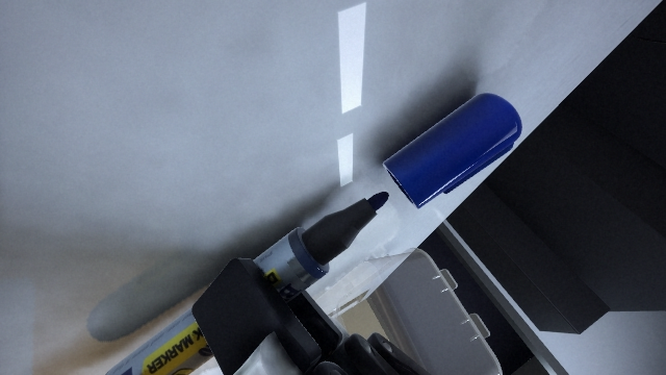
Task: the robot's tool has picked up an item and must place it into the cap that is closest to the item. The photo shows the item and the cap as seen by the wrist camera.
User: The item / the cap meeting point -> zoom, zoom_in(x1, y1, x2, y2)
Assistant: zoom_in(320, 150, 430, 260)
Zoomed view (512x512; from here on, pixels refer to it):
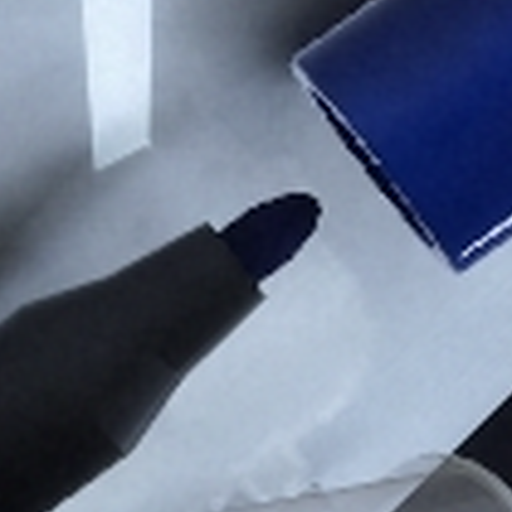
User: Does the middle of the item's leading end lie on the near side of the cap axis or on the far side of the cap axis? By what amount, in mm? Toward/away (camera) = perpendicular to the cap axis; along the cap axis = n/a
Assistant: Unclear from this view: probably between 1.0 mm to the near side and 21.0 mm to the far side. I'd look again from closer, or from another side.
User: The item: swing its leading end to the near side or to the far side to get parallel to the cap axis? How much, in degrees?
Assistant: near side, 5 degrees
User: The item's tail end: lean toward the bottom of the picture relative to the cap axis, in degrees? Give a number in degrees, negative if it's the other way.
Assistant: 1
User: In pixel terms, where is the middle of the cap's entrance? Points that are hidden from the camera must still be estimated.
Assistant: (370, 166)
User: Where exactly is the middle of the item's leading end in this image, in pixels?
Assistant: (318, 198)
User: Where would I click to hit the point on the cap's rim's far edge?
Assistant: (365, 170)
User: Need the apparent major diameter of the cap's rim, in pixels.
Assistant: 209 px
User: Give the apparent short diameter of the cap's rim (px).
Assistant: 13 px
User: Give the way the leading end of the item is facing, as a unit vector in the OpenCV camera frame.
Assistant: [0.79, -0.61, -0.08]
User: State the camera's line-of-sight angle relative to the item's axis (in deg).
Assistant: 85 degrees
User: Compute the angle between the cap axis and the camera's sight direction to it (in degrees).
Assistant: 87 degrees
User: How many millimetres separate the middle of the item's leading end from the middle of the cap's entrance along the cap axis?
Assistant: 3.9 mm
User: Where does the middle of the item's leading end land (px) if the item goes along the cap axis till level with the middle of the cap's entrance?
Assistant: (365, 165)
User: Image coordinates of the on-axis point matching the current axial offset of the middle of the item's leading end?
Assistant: (320, 201)
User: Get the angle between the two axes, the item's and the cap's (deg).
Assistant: 5 degrees
